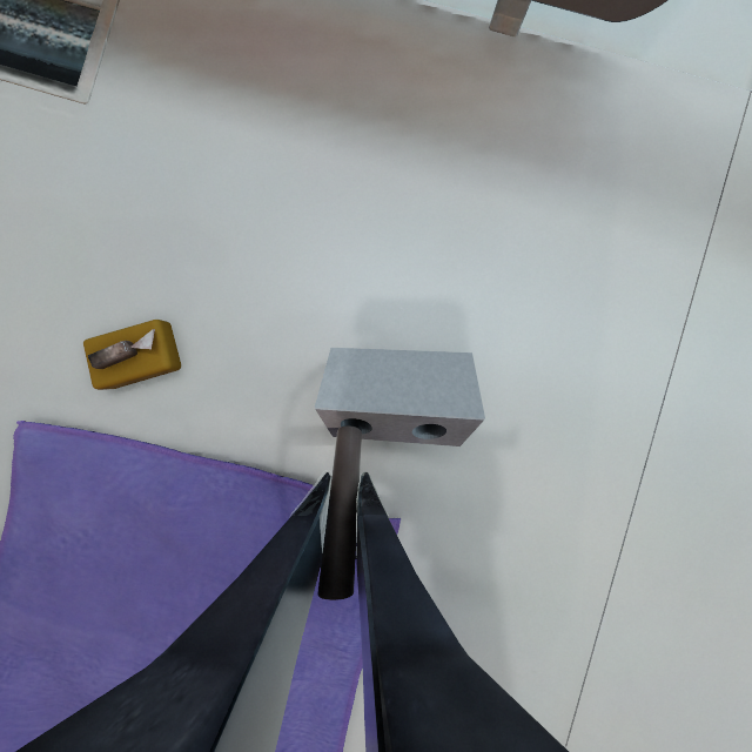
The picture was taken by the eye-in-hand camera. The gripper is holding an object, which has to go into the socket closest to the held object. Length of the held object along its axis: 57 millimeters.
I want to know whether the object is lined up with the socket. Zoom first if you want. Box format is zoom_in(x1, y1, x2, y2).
zoom_in(240, 370, 440, 570)
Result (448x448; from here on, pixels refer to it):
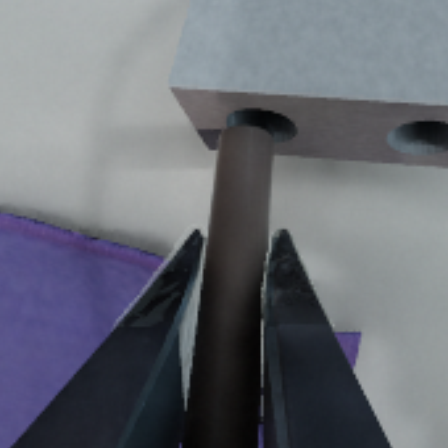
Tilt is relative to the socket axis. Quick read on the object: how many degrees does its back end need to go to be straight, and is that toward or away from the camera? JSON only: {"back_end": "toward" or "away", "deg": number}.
{"back_end": "away", "deg": 2.9}
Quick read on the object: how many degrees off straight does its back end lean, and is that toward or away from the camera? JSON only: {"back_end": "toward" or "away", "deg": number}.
{"back_end": "toward", "deg": 2.9}
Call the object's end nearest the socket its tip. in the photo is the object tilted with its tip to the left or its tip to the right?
left
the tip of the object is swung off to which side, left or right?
left
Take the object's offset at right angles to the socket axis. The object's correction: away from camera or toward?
Toward the camera.
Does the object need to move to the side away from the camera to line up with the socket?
No
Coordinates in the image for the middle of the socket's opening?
(261, 127)
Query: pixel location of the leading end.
(246, 138)
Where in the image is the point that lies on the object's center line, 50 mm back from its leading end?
(222, 438)
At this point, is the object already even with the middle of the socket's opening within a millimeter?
yes
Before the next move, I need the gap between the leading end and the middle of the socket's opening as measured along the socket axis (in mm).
0.8 mm
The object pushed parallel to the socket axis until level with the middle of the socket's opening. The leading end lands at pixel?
(247, 135)
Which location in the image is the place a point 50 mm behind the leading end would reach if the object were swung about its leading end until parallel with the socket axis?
(198, 435)
